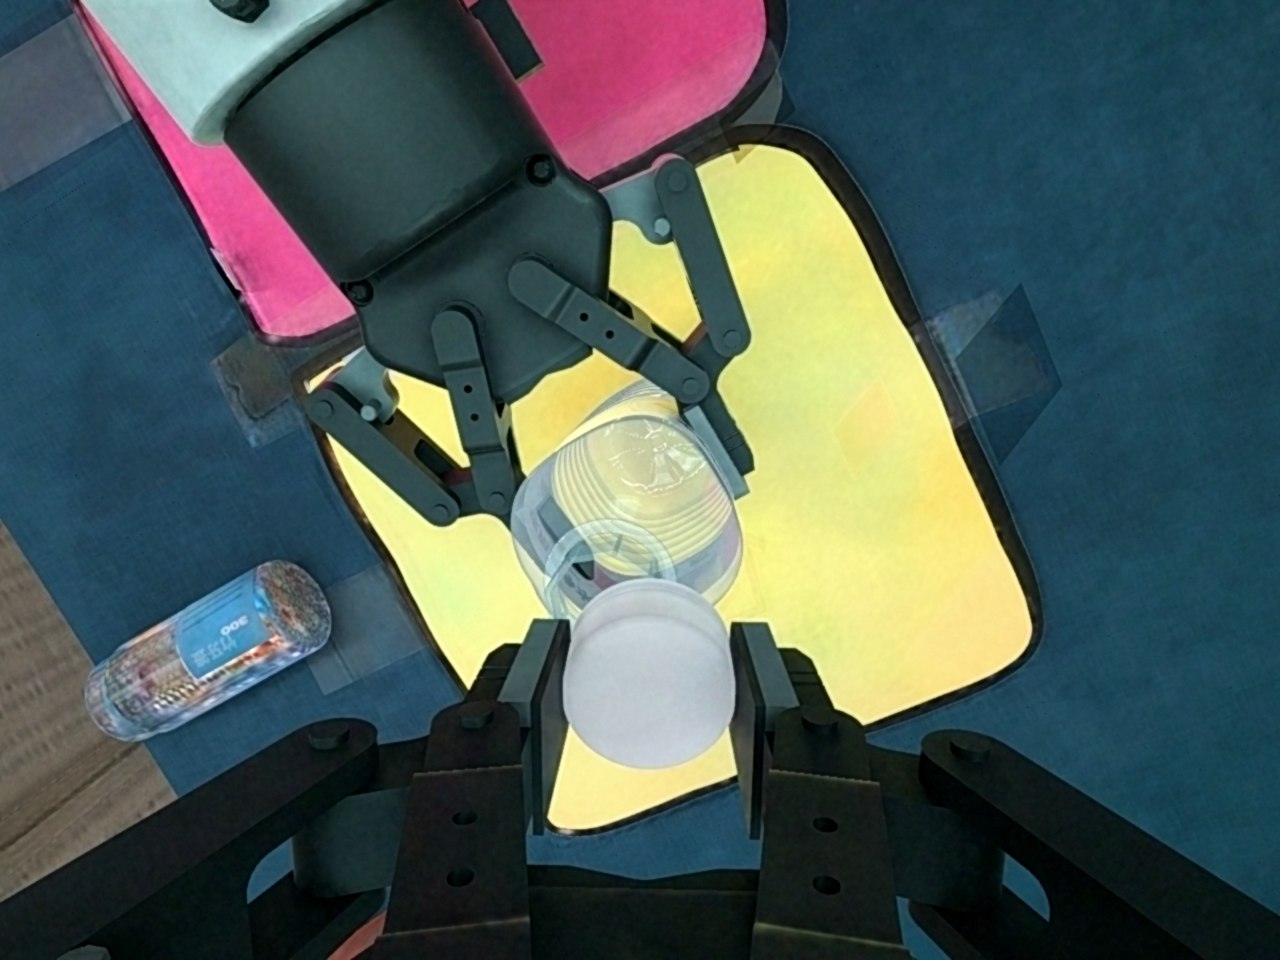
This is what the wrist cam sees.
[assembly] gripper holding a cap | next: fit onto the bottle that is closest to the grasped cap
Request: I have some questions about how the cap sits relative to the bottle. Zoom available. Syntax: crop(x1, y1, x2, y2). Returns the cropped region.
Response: crop(450, 460, 860, 870)
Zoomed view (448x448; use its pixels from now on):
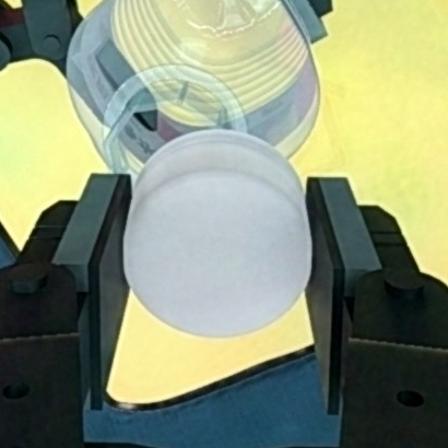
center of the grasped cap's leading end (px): [218, 208]
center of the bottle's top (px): [166, 161]
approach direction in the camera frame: [0.08, -0.21, 0.98]
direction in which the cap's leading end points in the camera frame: [0.02, -0.31, 0.95]
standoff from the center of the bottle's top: 16 mm
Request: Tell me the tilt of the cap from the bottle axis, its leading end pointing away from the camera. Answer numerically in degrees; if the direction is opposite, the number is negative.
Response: -5
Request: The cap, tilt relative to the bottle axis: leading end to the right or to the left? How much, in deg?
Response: left, 5 degrees
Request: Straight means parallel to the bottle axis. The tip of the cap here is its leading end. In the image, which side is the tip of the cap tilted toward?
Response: Left
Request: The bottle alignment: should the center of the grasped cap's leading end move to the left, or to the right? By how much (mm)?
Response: left, 12 mm
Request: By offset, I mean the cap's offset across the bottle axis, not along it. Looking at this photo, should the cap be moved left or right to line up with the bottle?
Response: It should be moved left.
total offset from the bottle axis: 12 mm
